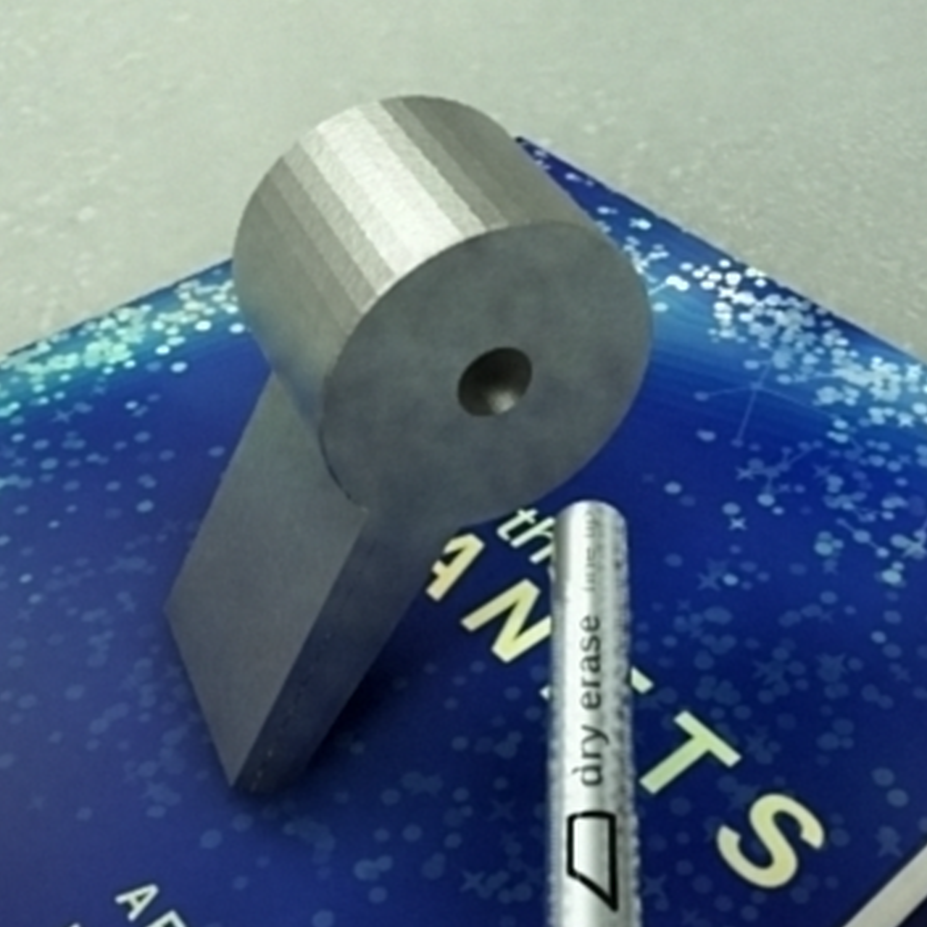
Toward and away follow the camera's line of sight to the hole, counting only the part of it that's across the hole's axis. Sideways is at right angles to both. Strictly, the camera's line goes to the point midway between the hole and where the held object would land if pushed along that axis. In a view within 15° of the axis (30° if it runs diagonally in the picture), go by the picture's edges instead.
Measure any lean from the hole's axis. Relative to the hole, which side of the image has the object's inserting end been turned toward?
Right
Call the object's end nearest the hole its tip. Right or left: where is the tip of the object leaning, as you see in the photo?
right
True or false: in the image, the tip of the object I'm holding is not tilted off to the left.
True
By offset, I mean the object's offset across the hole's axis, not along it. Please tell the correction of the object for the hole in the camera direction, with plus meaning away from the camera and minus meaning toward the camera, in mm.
-5.0 mm
